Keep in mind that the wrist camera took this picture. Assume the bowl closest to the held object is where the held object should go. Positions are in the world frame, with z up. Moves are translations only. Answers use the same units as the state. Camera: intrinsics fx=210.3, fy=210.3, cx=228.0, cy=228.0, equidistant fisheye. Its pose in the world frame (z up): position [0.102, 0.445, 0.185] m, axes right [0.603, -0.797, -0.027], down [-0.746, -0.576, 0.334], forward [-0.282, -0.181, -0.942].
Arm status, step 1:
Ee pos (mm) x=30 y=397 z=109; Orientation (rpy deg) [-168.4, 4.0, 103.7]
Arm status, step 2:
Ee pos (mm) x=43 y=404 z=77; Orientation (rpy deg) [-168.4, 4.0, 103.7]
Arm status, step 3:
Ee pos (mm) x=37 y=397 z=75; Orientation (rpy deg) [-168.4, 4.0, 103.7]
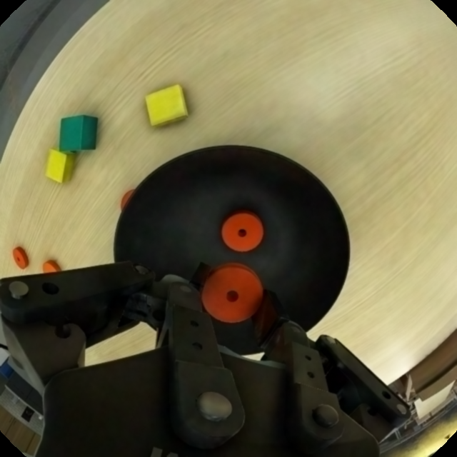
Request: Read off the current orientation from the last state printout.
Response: [-168.4, 4.0, 103.7]
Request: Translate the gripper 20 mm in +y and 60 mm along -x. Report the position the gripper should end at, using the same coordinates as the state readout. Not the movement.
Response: x=-23 y=417 z=75
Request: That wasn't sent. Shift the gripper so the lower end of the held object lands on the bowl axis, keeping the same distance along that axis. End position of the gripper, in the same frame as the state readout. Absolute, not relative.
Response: x=38 y=398 z=75
